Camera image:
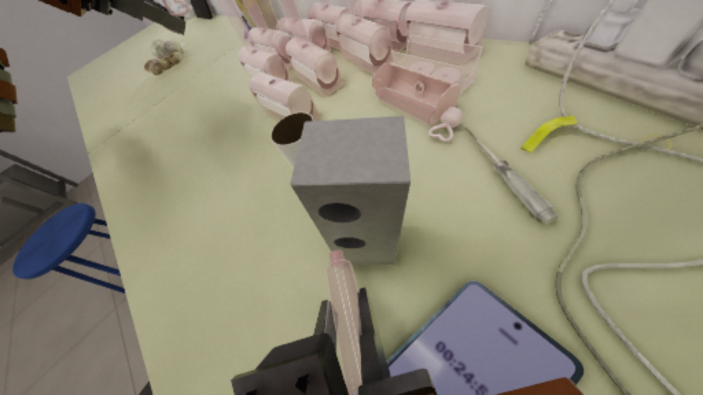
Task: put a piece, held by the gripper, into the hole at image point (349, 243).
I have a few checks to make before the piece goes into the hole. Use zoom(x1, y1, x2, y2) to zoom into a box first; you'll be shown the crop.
zoom(290, 200, 450, 360)
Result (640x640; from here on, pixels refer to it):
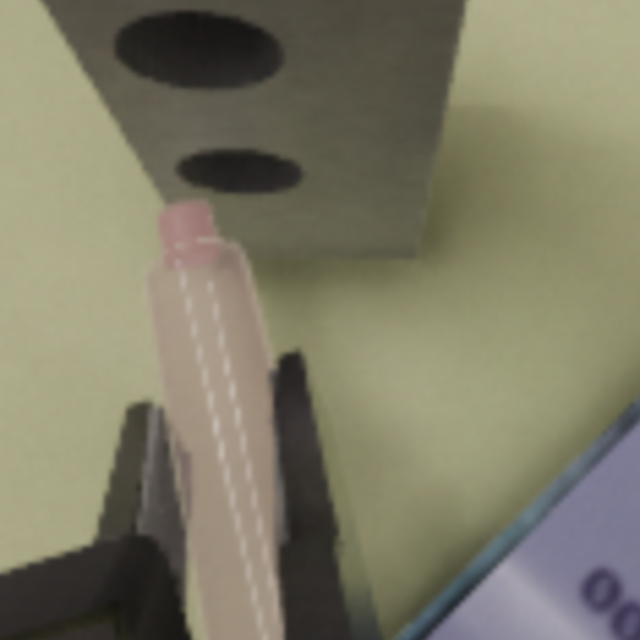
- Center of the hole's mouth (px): [240, 173]
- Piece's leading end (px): [182, 211]
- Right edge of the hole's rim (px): [304, 177]
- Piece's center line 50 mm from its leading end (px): [244, 502]
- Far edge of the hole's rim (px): [236, 193]
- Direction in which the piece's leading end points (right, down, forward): [-0.24, -0.80, 0.54]
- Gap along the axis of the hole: 3.8 mm
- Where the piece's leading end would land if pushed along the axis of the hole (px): [184, 192]
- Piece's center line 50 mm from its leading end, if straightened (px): [155, 512]
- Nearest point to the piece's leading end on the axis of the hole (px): [238, 193]
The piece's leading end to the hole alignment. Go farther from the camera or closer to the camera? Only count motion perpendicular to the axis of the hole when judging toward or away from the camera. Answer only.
Closer
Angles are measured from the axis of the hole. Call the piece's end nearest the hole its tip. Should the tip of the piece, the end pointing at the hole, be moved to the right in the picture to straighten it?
Yes
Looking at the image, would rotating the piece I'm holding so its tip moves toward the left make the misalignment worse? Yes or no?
Yes
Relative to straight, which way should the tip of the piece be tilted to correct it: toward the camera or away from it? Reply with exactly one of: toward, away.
toward
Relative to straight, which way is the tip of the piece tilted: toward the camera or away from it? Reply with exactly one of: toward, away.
away
